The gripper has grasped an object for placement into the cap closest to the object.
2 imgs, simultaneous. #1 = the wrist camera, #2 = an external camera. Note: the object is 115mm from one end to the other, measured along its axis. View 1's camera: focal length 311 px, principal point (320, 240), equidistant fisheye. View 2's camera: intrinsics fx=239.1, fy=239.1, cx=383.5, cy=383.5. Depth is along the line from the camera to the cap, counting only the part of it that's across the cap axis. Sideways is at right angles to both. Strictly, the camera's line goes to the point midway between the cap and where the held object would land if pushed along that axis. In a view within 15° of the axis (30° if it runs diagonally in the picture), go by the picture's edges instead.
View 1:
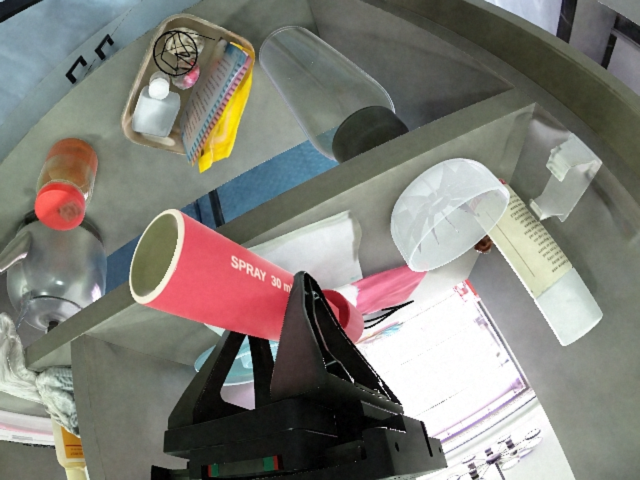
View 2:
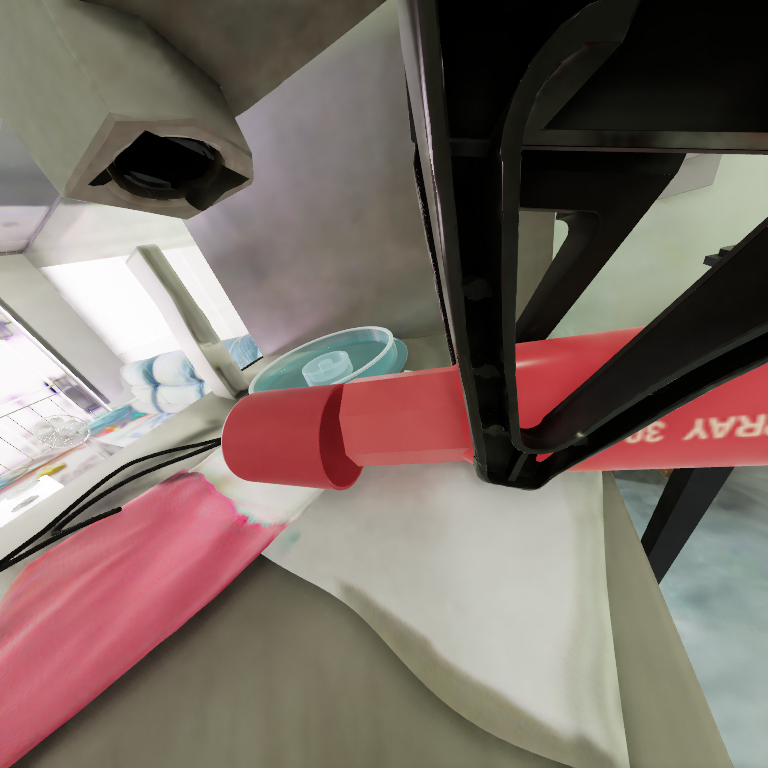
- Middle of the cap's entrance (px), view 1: (324, 315)
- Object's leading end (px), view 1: (319, 320)
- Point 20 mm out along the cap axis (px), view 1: (310, 307)
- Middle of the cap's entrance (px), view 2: (348, 434)
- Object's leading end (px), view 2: (356, 420)
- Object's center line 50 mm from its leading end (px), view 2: (523, 406)
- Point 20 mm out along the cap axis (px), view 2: (407, 434)
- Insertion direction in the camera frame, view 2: [-0.94, 0.07, 0.33]
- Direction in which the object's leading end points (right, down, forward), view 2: [-0.97, 0.11, 0.21]
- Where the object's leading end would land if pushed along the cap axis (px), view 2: (348, 420)
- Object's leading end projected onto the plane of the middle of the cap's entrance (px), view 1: (321, 321)
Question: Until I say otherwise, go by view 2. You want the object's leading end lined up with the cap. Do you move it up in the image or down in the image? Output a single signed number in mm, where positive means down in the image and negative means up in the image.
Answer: 4.4
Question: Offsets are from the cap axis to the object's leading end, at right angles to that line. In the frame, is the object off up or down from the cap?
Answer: up
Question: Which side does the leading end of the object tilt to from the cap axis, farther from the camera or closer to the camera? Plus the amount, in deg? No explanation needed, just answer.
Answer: Closer, 7°
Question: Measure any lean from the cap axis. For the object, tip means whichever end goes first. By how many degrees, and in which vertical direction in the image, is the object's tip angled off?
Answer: 4° down
